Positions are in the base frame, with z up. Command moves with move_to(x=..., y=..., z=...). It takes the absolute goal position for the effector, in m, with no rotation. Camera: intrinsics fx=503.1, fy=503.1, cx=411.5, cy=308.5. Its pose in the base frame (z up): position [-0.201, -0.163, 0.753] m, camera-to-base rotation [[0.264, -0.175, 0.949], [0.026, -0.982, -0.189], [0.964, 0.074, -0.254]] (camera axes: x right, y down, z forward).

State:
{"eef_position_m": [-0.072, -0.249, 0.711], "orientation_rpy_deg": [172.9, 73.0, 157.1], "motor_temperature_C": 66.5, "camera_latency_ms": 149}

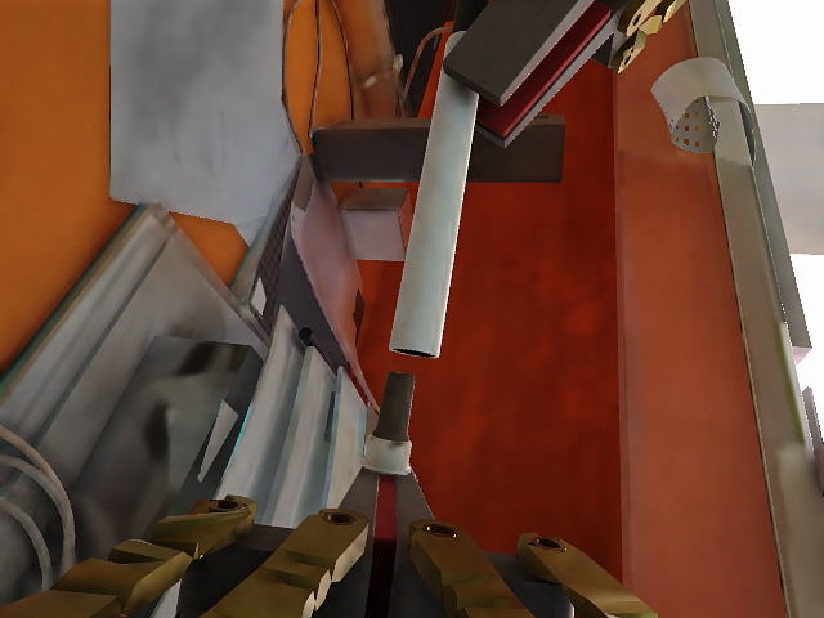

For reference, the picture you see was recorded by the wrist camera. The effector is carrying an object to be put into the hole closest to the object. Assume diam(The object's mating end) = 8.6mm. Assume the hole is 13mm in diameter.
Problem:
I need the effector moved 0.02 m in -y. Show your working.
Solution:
Now at [-0.072, -0.249, 0.711]
Move by [0.000, -0.020, 0.000]
x: -0.072 + 0.000 = -0.072
y: -0.249 - 0.020 = -0.269
z: 0.711 + 0.000 = 0.711
=> move_to(x=-0.072, y=-0.269, z=0.711)
